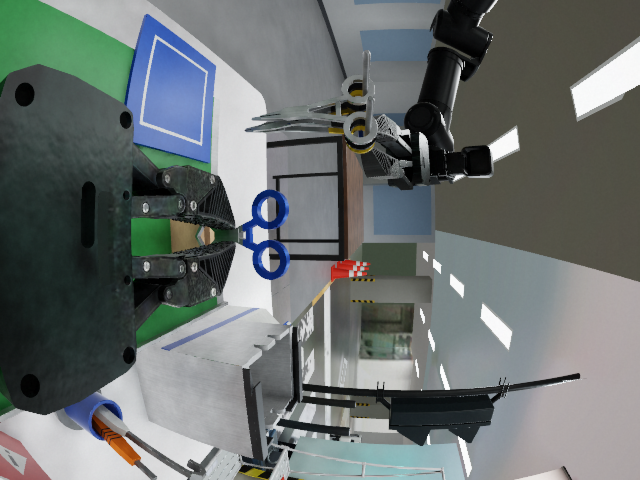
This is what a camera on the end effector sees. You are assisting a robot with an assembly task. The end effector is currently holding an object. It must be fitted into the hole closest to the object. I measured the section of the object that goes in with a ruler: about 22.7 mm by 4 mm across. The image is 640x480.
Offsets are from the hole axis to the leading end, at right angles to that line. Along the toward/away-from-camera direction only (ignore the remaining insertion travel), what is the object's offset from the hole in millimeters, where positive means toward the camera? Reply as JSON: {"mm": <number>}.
{"mm": 19}
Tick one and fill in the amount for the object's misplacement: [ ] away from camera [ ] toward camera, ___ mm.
Toward camera, 19 mm
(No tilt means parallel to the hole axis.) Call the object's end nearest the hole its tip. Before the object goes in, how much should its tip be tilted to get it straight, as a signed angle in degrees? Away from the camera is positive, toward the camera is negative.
-6.5°
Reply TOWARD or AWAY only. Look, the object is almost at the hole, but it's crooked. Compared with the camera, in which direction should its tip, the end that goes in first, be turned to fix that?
TOWARD
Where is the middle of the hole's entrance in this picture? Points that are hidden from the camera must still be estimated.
(207, 233)
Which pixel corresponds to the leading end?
(196, 236)
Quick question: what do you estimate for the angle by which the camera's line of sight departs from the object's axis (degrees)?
45.7°
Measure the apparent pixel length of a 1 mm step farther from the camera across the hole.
0.7
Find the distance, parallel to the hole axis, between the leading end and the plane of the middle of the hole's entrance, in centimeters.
0.3 cm
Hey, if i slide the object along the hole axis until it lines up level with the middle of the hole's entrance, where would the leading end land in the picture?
(194, 236)
